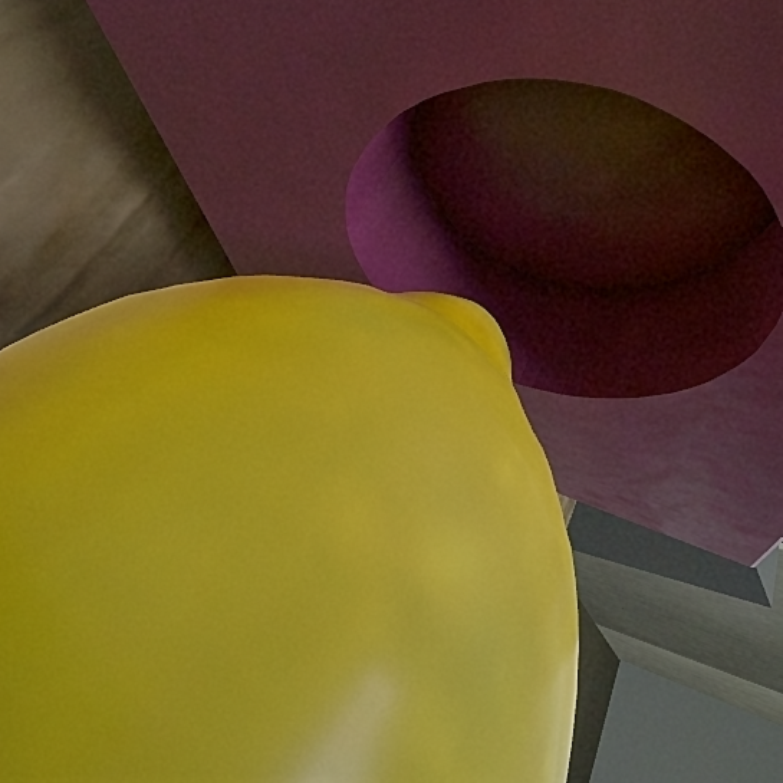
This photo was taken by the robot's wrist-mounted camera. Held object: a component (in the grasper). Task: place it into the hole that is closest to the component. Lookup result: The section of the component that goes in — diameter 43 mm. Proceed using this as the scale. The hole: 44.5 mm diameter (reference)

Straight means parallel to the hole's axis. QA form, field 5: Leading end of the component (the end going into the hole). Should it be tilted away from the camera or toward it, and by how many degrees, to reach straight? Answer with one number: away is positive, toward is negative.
4°
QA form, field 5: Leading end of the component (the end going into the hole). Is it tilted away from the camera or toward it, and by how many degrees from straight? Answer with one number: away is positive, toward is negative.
-4°
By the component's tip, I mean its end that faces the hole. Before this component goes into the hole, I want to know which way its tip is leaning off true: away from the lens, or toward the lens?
Toward the lens
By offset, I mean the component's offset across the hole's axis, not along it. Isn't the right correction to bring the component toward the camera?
Yes
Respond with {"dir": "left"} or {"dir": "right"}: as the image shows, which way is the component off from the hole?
{"dir": "left"}
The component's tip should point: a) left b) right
a
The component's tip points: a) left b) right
b
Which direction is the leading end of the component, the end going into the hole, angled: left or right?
right
